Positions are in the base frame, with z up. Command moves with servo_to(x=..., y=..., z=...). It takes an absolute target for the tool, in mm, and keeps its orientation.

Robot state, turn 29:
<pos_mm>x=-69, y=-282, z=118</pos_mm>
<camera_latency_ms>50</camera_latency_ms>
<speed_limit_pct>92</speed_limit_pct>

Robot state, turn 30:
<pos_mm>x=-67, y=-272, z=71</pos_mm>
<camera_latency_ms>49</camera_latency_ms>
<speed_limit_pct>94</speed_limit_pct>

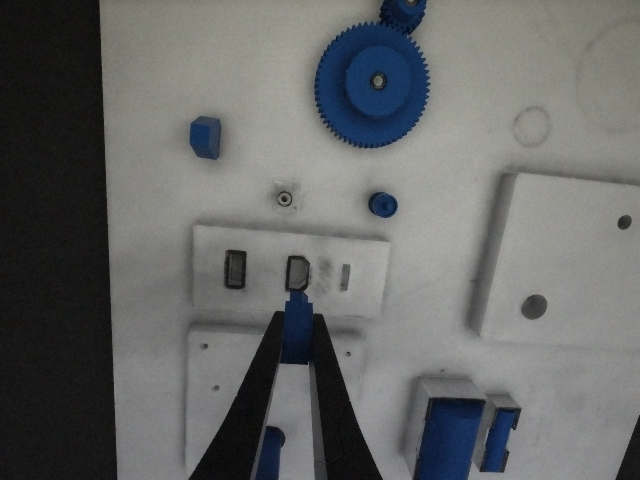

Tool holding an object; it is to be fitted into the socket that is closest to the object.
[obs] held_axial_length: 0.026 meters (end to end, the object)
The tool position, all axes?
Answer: x=-67, y=-272, z=71
